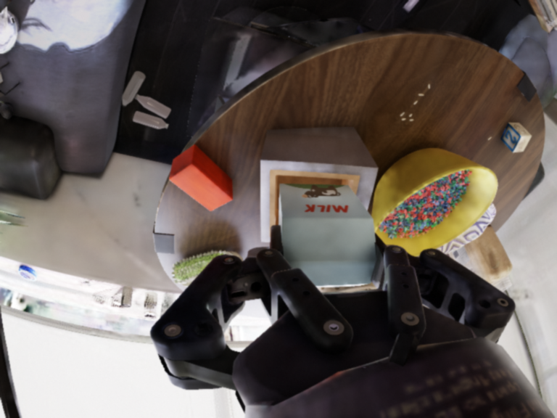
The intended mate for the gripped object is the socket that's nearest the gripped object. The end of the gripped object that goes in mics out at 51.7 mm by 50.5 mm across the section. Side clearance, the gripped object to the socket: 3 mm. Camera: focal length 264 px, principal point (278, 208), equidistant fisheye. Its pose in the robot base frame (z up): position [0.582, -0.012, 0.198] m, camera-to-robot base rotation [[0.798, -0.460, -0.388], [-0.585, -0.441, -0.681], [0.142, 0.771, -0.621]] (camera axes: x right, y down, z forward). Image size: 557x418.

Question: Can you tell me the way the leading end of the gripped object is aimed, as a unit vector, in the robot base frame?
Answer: [-0.17, -0.41, -0.90]
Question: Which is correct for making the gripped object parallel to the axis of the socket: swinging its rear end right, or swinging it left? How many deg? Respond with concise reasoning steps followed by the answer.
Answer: Leading end at (312, 214)
50 mm back along its center line: (323, 252)
If it were straight, that would be at (316, 264)
The difference has a component of 7.5 px right
At about 1.64 px/mm, that's 7.5 / 1.64 = 4.6 mm
Its rear end leans asin(4.6 / 50) = 5° that way, so its leading end points left
Answer: Left, 5°
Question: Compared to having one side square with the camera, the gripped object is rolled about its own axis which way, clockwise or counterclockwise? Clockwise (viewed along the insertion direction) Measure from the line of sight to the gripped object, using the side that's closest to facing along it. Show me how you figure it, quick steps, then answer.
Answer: Across its leading end, its midline runs from (278, 214) to (344, 215)
Square to the camera, that would run from (280, 224) to (344, 205)
So it's rolled about 19° clockwise
Answer: Clockwise
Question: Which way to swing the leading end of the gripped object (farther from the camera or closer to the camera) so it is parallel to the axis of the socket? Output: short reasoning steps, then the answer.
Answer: Leading end at (312, 214)
50 mm back along its center line: (323, 252)
If it were straight, that would be at (316, 264)
The difference has a component of 9.8 px closer to the camera
At about 1.1 px/mm, that's 9.8 / 1.1 = 8.9 mm
Its rear end leans asin(8.9 / 50) = 10° that way, so its leading end points farther from the camera
Answer: Closer
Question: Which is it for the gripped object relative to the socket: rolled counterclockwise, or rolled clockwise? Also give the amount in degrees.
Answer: Counterclockwise, 1°
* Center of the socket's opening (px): (311, 208)
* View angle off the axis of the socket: 37°
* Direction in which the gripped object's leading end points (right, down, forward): [-0.02, -0.43, 0.90]
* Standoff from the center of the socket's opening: 6.7 mm
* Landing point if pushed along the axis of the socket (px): (311, 209)
